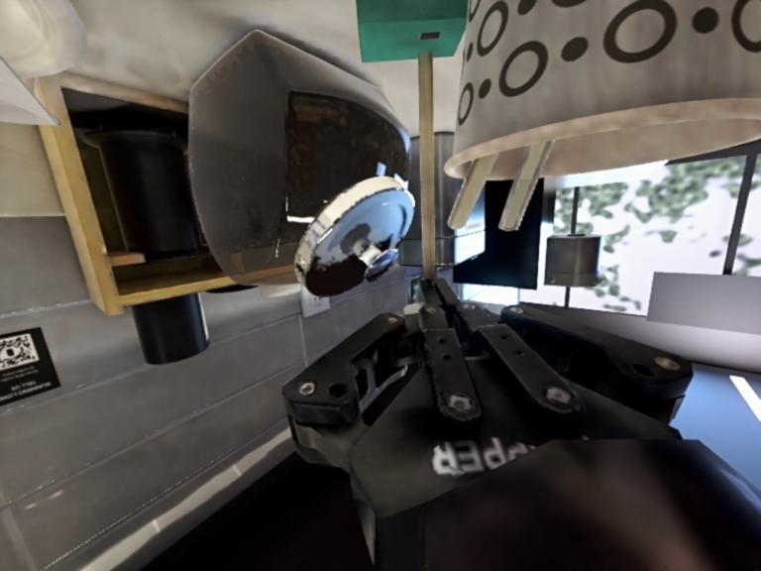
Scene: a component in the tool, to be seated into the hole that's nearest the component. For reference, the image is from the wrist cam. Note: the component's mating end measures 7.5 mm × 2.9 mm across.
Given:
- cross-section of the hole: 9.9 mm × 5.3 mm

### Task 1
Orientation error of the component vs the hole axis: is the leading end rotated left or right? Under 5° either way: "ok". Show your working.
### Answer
Leading end at [425, 53]
50 mm back along its center line: [427, 157]
If it were straight, that would be at [427, 157]
The difference has a component of 0.4 px left
At about 1.84 px/mm, that's 0.4 / 1.84 = 0.2 mm
Its tail end leans asin(0.2 / 50) = 0° that way
Answer: ok
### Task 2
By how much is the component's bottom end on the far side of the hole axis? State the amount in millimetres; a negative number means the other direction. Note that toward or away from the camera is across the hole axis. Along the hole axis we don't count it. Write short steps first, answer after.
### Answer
Leading end at [425, 53], hole at [430, 35]
Gap along the axis ≈ 5.5 mm
Pushed straight in, it lands at [425, 40]
Its miss has a component of 3.8 px away from the camera
Scale that way ≈ 1.22 px/mm
Offset = 3.8 / 1.22 = 3.1 mm
Answer: 3.1
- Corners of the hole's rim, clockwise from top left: [421, 32], [441, 31], [439, 38], [419, 39]
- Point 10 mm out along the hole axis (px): [430, 58]
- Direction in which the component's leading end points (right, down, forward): [-0.06, -0.97, -0.22]
